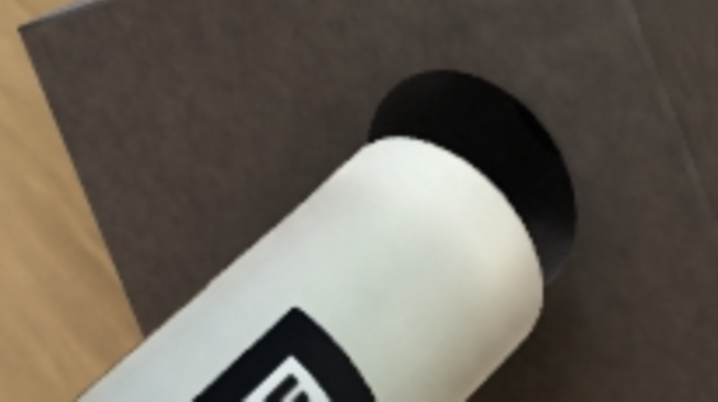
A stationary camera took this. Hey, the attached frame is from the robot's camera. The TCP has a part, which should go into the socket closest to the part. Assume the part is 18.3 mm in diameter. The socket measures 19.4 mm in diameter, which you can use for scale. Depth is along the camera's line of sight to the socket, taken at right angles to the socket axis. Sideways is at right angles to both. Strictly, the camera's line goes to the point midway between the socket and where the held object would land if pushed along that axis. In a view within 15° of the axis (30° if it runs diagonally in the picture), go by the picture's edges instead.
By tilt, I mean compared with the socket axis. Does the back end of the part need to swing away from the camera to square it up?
No
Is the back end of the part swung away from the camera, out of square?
Yes
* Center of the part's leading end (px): [442, 241]
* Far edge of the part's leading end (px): [386, 286]
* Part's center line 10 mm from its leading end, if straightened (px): [364, 308]
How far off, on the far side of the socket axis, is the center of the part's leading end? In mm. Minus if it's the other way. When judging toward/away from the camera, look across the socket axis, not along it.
-1
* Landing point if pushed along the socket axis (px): [490, 200]
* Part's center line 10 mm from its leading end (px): [359, 323]
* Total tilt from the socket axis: 9°
